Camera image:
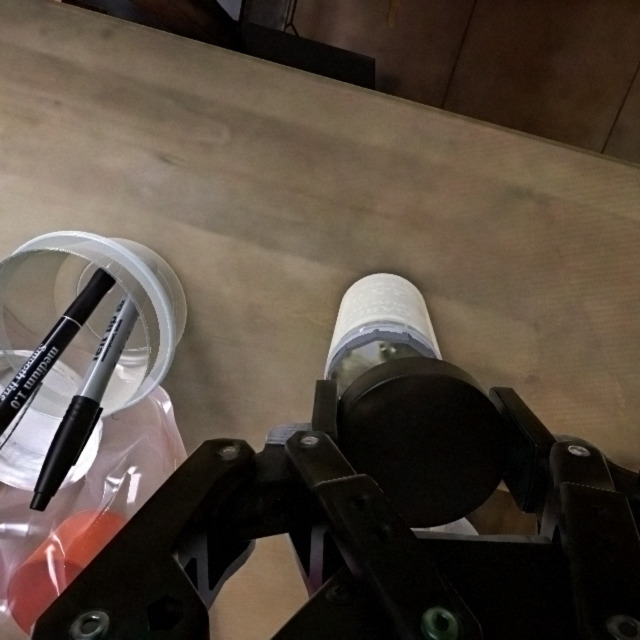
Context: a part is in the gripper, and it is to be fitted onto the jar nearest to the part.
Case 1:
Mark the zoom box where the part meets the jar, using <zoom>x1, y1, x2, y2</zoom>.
<zoom>240, 250, 560, 570</zoom>
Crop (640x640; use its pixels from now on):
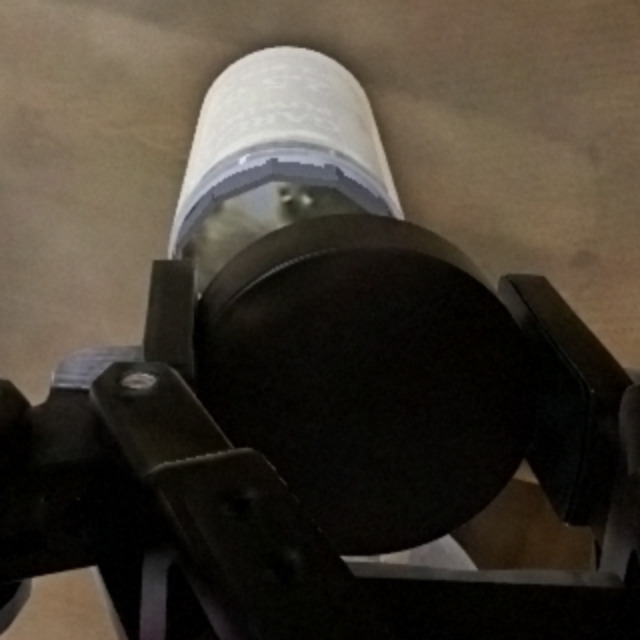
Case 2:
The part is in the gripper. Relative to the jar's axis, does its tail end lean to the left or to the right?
right
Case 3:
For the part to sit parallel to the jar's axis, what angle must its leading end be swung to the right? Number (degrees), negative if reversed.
4
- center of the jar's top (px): [291, 288]
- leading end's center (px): [347, 364]
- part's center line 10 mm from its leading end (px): [358, 397]
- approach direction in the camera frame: [0.09, -0.29, 0.95]
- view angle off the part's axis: 30°
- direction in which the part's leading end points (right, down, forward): [0.02, -0.28, 0.96]
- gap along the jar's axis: 0.0322 m
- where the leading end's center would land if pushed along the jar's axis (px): [332, 279]
